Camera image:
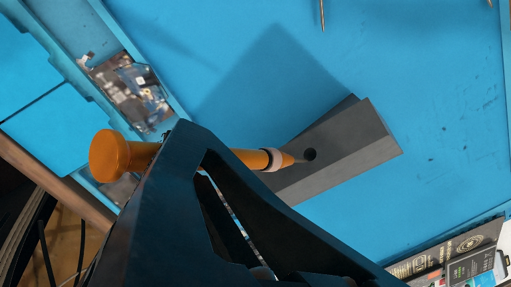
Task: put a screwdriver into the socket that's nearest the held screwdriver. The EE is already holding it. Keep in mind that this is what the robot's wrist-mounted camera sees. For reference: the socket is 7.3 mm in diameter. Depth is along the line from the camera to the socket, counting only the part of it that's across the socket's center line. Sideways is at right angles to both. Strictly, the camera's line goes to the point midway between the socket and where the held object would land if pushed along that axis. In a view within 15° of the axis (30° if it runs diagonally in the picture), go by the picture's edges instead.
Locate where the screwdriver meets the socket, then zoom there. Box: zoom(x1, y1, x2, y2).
zoom(260, 90, 360, 190)
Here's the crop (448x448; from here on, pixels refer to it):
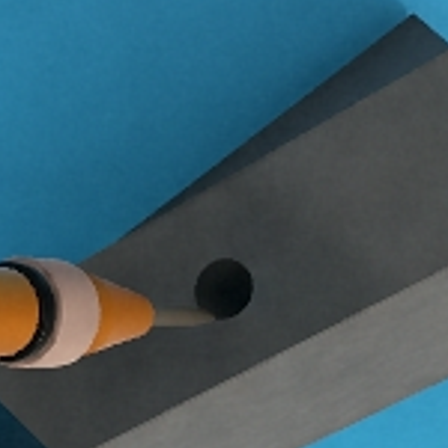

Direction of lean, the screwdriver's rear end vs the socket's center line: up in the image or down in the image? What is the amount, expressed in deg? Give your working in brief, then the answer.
Leading end at (212, 316)
30 mm back along its center line: (77, 313)
If it were straight, that would be at (89, 261)
The difference has a component of 52.2 px down in the image
At about 10.06 px/mm, that's 52.2 / 10.06 = 5.2 mm
Its rear end leans asin(5.2 / 30) = 10° that way, so its leading end points up in the image
Answer: Down, 10 deg

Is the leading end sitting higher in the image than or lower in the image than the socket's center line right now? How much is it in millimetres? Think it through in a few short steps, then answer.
Leading end at (212, 316), socket at (223, 288)
Gap along the axis ≈ 1.8 mm
Pushed straight in, it lands at (218, 319)
Its miss has a component of 29.9 px down in the image
Scale that way ≈ 8.52 px/mm
Offset = 29.9 / 8.52 = 3.5 mm
Answer: Lower, 3.5 mm
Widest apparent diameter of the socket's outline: 62 px
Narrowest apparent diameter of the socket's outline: 56 px
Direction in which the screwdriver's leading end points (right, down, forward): [0.58, 0.05, 0.82]
